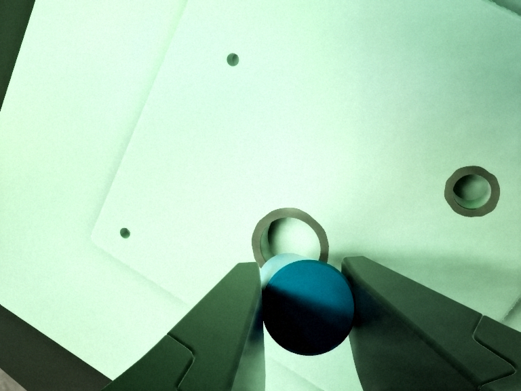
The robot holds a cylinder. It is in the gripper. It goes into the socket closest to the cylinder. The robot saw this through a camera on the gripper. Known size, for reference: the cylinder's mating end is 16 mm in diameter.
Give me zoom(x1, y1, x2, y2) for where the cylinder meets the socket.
zoom(90, 111, 370, 391)
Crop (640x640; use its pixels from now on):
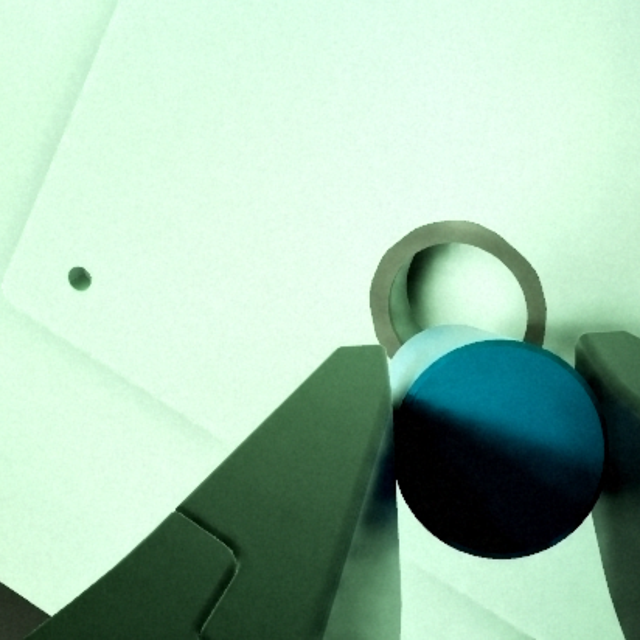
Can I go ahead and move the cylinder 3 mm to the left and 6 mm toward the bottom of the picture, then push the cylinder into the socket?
Not yet. That move goes the wrong way. Swing the cylinder's rear end 17° to the left and 19° toward the bottom of the picture, pivoting on its leading end. Move the cylinder 3 mm to the left and 6 mm toward the top of the picture. Then guide it straight in.
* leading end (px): [453, 396]
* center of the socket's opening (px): [456, 311]
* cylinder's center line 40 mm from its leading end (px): [488, 433]
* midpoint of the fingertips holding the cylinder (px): [466, 400]
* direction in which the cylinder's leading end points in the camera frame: [-0.02, 0.08, 1.00]
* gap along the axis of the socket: 12 mm
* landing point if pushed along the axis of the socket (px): [478, 357]
